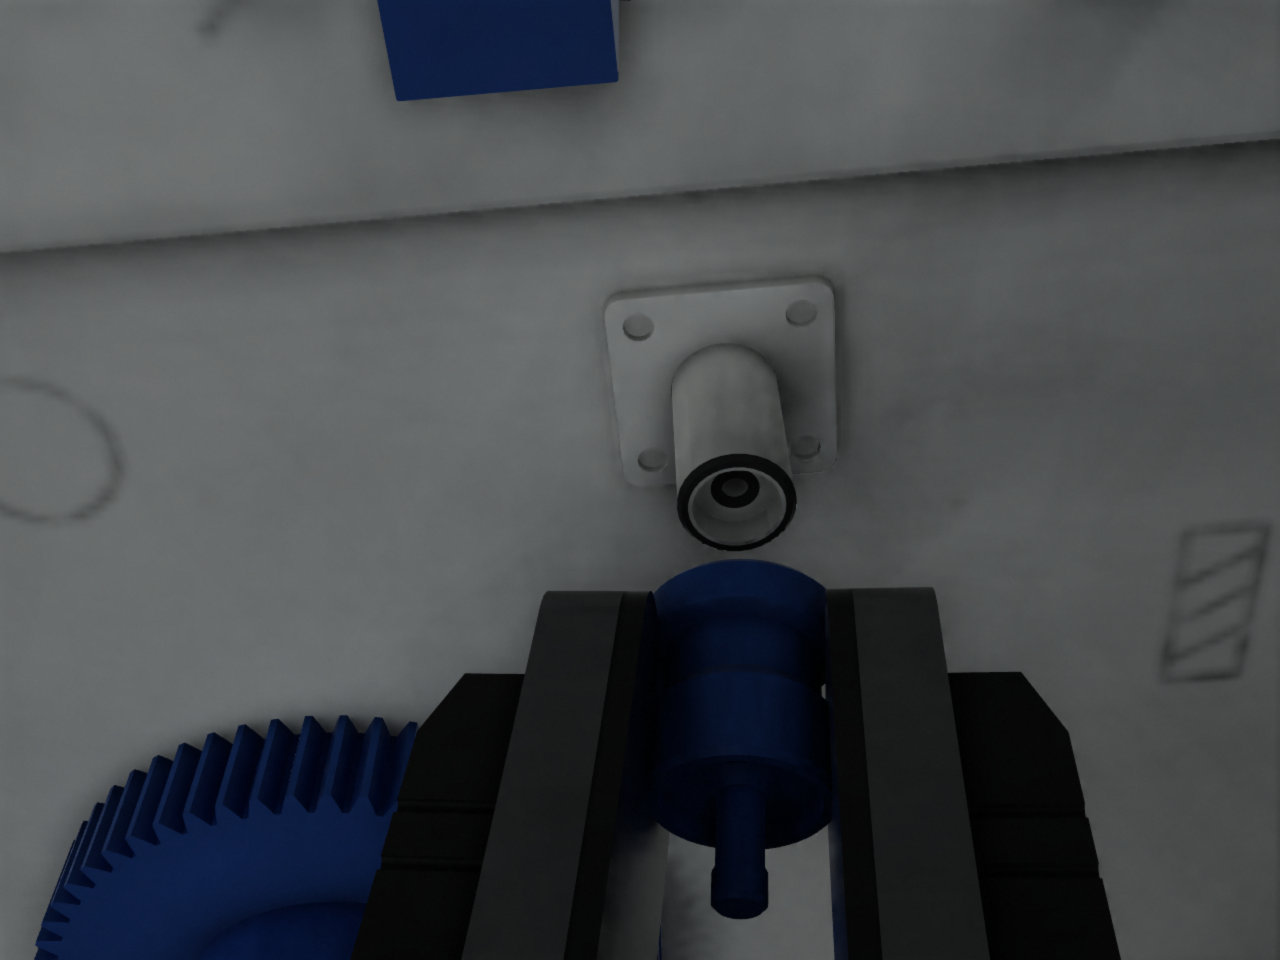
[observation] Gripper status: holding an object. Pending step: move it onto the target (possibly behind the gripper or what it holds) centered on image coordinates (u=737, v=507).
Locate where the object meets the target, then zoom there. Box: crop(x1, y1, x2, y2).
crop(480, 310, 1100, 930)
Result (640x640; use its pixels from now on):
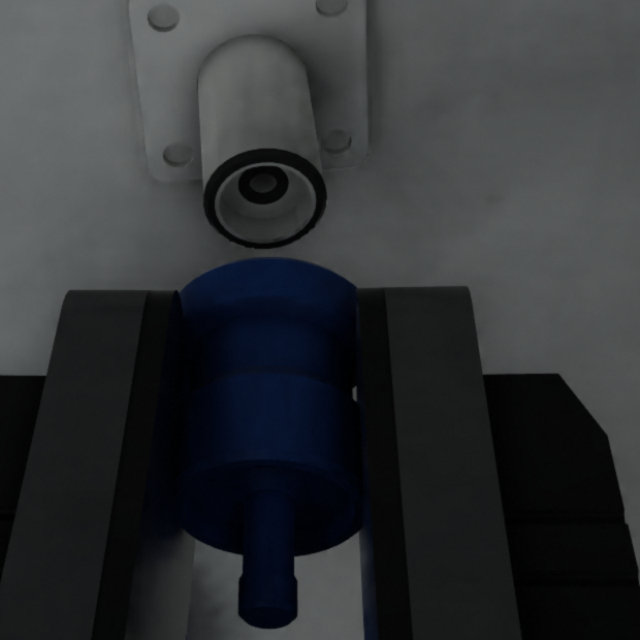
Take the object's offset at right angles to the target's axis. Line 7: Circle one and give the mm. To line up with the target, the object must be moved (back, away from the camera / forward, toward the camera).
Forward, toward the camera, 6 mm
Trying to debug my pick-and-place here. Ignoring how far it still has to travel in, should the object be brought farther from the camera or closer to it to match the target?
Closer
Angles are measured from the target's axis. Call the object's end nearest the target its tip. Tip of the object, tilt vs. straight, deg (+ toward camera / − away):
12°
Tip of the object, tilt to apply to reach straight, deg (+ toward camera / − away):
-12°
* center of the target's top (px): (265,203)
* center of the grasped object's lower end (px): (271,317)
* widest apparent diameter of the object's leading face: 204 px
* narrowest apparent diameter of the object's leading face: 122 px
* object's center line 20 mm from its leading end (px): (268,592)
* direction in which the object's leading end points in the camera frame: [0.06, -0.74, 0.67]
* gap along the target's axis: 5 mm
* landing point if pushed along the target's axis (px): (266,269)
